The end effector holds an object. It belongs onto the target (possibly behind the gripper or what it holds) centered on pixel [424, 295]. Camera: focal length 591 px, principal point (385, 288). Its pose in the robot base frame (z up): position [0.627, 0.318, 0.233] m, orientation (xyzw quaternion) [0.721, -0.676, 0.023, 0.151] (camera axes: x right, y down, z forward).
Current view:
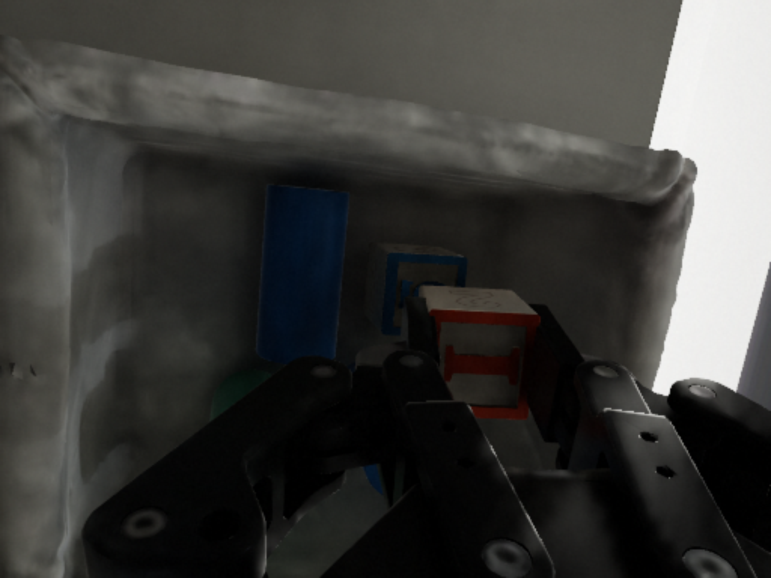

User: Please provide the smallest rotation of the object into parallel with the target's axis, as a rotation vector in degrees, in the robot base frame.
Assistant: [12, 3, 0]
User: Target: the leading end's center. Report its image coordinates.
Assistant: (462, 333)
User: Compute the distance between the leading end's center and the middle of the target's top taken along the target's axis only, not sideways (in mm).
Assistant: 26.5 mm
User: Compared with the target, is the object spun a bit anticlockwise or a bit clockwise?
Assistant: anticlockwise
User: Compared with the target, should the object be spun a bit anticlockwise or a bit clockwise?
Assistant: clockwise
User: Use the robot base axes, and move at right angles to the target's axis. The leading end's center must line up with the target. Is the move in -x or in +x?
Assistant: +x
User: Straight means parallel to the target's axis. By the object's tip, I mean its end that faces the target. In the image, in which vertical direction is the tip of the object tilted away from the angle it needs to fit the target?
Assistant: Up
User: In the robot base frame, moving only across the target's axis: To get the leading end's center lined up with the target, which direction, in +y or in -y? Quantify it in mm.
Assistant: +y, 4.5 mm
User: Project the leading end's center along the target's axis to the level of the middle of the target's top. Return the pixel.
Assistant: (435, 314)
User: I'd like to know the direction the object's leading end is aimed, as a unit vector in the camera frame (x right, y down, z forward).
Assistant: [-0.03, -0.22, 0.97]
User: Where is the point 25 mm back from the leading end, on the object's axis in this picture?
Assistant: (476, 360)
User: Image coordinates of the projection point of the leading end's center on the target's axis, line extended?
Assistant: (450, 312)
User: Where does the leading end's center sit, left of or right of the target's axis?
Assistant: right
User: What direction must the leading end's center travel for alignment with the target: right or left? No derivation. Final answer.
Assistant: left
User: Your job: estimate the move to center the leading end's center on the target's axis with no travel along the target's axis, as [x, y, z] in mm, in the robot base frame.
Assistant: [6.6, 4.5, 0.0]
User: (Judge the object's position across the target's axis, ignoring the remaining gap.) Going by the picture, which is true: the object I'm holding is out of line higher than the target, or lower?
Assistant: lower
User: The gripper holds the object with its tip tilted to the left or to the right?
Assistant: The tip is tilted to the right.
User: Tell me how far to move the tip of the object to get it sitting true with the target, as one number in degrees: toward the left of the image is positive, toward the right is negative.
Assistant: 12.2°
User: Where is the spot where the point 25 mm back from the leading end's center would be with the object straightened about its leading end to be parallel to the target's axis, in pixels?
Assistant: (495, 357)
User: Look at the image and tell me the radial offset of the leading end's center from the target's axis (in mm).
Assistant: 7.9 mm
